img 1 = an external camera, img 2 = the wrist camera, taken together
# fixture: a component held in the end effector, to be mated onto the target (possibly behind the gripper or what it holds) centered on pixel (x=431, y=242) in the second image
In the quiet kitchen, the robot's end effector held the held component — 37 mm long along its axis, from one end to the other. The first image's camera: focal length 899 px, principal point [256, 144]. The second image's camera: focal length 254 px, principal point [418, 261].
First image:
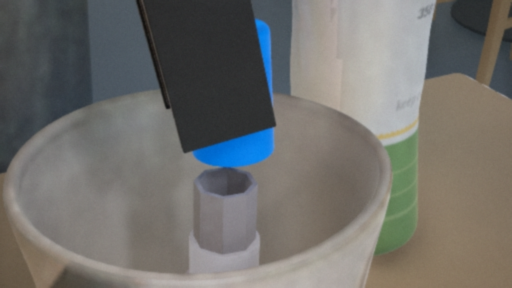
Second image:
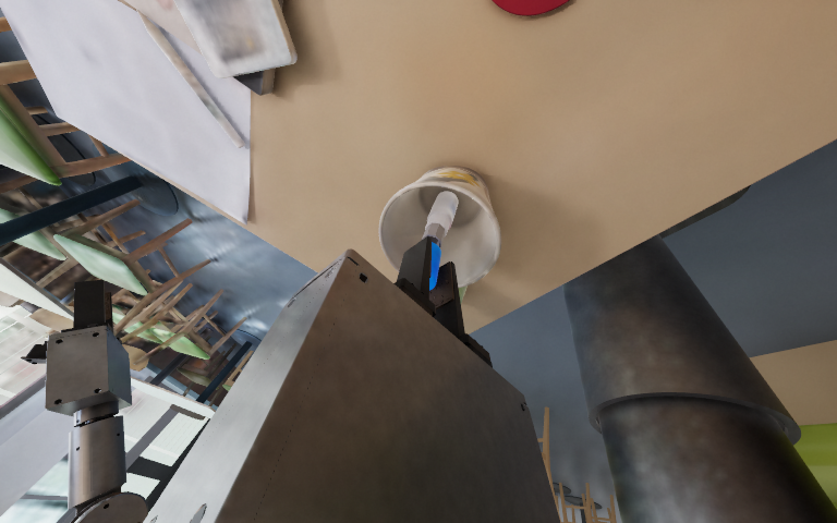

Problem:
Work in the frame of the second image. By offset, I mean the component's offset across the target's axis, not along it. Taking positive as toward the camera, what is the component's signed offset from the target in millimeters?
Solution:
-3.2 mm

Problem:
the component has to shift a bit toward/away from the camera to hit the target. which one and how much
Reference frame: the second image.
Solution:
toward, 3.2 mm

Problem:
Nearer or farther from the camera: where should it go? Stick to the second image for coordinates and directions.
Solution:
nearer

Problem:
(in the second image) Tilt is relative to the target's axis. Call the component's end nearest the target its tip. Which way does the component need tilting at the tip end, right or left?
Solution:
Right
